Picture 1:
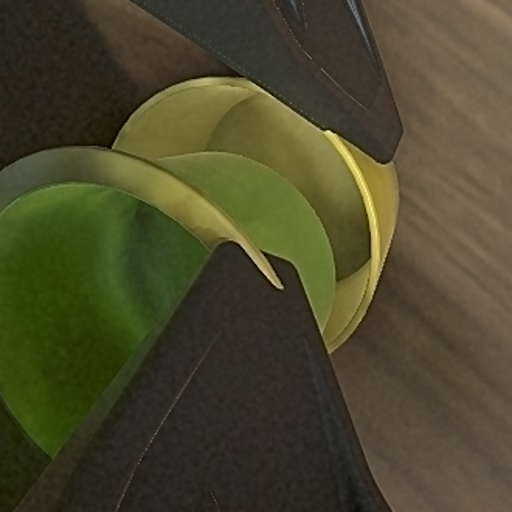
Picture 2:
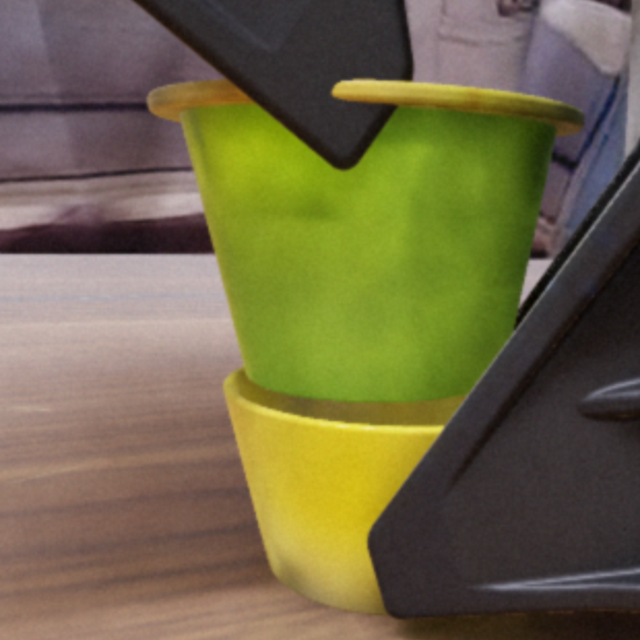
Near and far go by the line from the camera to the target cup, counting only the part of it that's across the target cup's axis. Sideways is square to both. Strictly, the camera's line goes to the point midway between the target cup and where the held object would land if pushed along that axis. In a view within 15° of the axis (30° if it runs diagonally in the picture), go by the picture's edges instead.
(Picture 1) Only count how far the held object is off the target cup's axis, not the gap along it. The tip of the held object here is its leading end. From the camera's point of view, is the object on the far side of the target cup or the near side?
The far side
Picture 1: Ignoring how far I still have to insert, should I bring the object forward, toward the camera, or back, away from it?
I should bring it forward.
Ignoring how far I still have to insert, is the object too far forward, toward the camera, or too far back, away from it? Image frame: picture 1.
It's too far back.
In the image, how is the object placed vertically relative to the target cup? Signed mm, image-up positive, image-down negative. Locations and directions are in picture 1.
-4.0 mm
